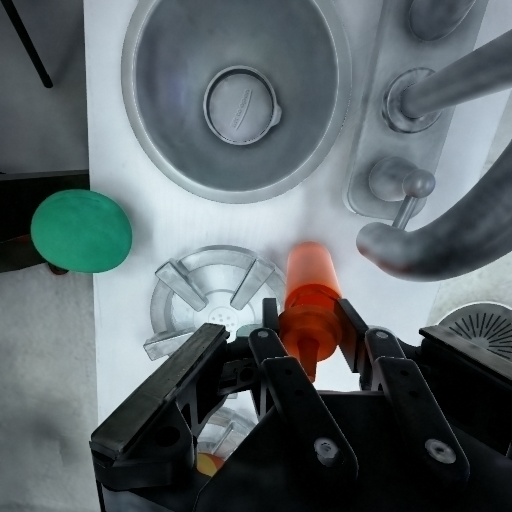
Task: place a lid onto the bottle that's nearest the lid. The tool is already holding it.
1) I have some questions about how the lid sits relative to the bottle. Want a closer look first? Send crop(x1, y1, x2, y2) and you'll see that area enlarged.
crop(230, 260, 370, 400)
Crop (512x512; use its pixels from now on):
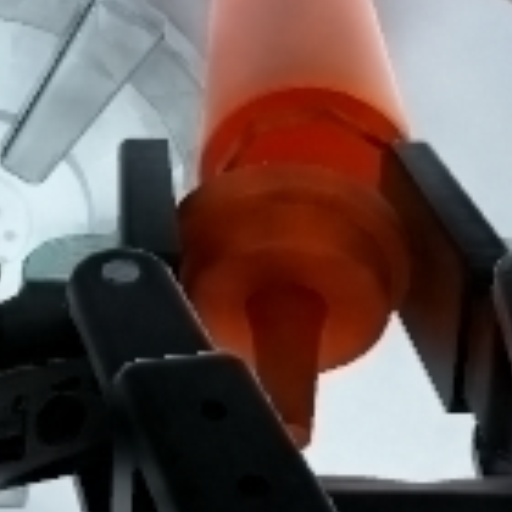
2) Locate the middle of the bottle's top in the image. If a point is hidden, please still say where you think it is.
(308, 196)
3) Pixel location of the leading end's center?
(282, 248)
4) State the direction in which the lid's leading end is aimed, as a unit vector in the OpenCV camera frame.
[0.07, -0.54, 0.84]
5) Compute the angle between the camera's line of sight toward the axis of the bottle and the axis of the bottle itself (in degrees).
29.0°
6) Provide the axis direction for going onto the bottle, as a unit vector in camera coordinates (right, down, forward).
[0.07, -0.30, 0.95]
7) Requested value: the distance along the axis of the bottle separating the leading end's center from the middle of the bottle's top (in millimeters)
14 mm
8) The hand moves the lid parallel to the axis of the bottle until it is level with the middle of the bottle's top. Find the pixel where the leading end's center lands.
(274, 199)
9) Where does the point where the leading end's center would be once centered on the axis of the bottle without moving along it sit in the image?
(319, 244)
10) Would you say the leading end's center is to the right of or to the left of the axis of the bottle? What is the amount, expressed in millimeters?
left, 5 mm
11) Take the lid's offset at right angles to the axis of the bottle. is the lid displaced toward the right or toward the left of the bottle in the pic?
toward the left
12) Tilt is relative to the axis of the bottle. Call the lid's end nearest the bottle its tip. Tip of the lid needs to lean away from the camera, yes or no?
Yes
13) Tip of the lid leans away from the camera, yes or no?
No
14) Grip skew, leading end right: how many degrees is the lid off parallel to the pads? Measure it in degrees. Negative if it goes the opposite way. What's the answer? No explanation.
3.9
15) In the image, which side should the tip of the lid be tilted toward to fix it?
Left
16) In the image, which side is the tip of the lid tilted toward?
Right
